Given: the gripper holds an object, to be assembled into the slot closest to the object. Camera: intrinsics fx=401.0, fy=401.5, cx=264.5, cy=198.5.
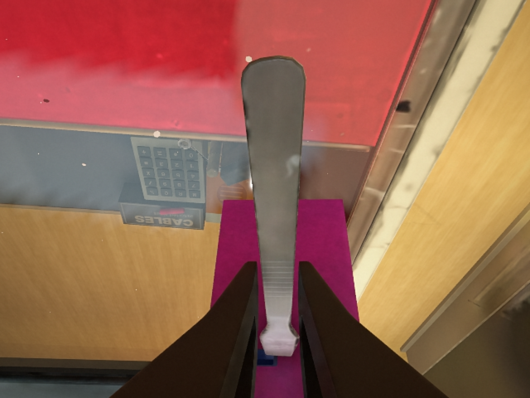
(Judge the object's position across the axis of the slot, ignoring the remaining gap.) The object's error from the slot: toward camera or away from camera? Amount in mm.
Toward camera, 1 mm.

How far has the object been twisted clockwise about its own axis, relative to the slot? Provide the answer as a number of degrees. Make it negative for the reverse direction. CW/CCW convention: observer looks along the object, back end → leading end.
1

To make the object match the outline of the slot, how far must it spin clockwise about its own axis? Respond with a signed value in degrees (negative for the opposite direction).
-1

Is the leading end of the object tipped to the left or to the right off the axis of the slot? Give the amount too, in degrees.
0°

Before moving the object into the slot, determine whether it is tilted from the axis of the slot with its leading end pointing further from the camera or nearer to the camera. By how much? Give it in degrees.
1° nearer

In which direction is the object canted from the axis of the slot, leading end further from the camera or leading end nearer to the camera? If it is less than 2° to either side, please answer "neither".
neither

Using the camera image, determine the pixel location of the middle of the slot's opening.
[251, 357]

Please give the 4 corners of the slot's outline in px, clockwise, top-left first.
[230, 349], [273, 350], [273, 364], [228, 364]

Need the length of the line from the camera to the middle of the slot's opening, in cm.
16.7 cm

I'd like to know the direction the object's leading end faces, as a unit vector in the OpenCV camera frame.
[0.04, 0.67, 0.74]

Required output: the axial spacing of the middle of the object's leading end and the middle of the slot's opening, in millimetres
3

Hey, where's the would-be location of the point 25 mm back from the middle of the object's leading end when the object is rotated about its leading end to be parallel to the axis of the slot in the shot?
[278, 327]

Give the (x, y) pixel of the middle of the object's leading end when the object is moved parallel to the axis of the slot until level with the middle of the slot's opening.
[279, 357]

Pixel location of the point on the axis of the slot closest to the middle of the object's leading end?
[251, 354]
